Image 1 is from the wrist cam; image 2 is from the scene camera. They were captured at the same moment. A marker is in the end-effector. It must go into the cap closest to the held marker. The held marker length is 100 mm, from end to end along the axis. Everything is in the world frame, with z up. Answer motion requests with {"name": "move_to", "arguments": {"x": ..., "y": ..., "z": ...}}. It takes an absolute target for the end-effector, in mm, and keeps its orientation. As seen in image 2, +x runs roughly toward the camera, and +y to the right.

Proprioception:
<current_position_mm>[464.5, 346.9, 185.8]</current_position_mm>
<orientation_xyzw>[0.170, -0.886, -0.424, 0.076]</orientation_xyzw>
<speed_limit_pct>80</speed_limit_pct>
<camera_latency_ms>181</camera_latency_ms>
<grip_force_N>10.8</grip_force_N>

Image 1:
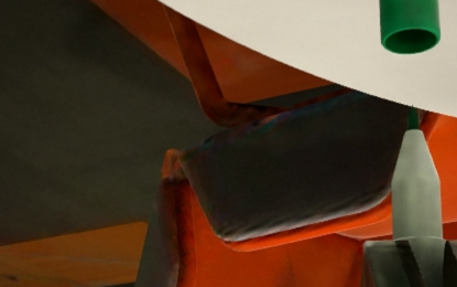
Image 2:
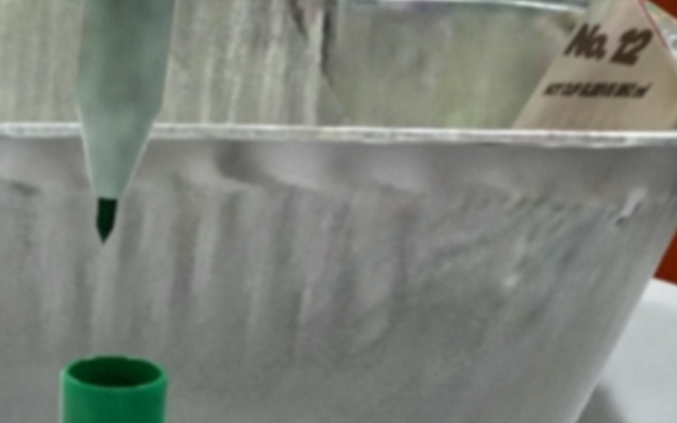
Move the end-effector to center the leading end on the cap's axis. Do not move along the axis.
{"name": "move_to", "arguments": {"x": 463.3, "y": 348.4, "z": 185.8}}
